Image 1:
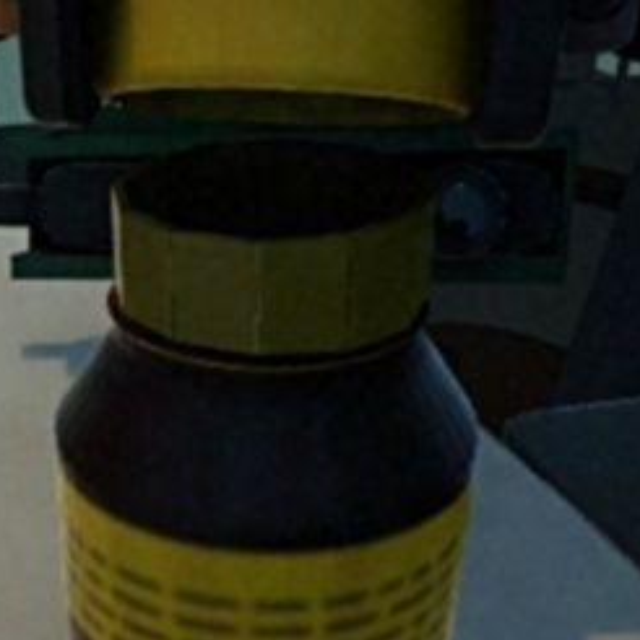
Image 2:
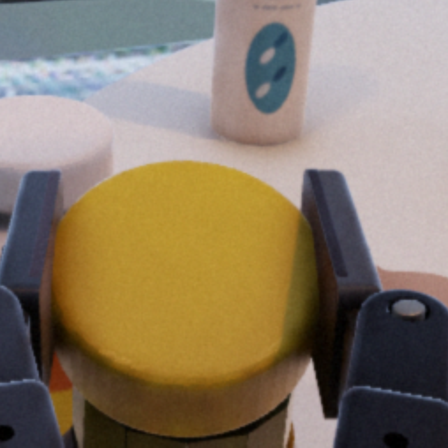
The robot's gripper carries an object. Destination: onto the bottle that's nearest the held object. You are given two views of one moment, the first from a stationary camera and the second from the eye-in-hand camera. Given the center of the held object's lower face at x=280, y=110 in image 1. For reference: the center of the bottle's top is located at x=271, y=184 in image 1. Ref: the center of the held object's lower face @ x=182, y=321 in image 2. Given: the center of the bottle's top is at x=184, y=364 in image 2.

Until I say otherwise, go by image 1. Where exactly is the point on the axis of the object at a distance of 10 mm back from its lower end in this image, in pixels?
x=287, y=13
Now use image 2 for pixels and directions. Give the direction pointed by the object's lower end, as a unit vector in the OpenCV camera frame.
[0.00, 0.69, 0.72]
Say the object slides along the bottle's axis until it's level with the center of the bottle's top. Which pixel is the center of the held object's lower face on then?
x=180, y=363
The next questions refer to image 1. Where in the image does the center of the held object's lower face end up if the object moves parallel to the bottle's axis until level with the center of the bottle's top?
x=277, y=185
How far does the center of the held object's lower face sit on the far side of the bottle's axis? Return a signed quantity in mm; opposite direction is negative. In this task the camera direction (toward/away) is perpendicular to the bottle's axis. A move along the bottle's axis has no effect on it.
-0.4
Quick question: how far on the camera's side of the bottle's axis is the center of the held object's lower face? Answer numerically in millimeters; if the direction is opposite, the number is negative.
0.4
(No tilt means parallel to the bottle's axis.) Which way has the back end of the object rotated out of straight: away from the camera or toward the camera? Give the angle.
Away from the camera, 19.8°
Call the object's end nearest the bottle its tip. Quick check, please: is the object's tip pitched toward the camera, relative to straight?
Yes
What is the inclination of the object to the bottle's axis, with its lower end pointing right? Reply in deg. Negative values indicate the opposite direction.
-2.0
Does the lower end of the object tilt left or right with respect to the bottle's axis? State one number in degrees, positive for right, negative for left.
-2.0
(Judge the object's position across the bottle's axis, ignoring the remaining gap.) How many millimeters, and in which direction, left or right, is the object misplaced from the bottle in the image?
0.7 mm, right
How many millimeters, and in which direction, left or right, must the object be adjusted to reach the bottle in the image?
0.7 mm, left
